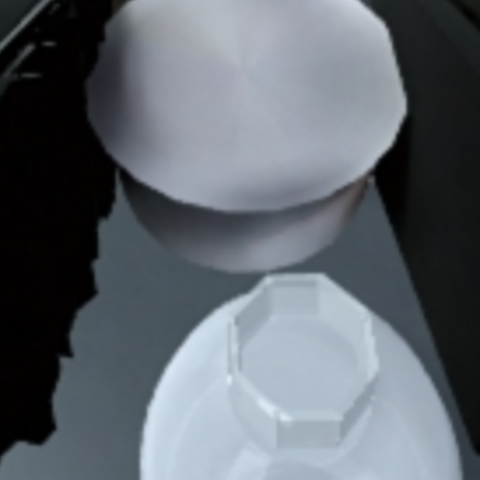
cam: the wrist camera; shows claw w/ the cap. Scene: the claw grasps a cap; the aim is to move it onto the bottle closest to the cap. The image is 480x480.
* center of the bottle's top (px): (300,340)
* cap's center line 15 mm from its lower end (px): (244,76)

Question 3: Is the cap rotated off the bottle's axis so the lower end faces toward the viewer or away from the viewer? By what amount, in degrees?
away, 7°

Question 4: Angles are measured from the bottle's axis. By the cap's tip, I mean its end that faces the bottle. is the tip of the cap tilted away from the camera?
yes

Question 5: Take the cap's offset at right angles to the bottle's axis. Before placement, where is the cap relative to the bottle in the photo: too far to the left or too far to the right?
It's too far to the left.
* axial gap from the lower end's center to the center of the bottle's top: 44.5 mm
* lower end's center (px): (243,152)
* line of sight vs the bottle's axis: 25°
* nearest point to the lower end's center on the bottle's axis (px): (306,173)
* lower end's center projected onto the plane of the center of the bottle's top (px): (254,319)

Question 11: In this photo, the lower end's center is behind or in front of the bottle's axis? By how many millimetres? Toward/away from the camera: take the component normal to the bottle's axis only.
behind, 3.4 mm

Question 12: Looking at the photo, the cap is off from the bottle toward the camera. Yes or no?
No
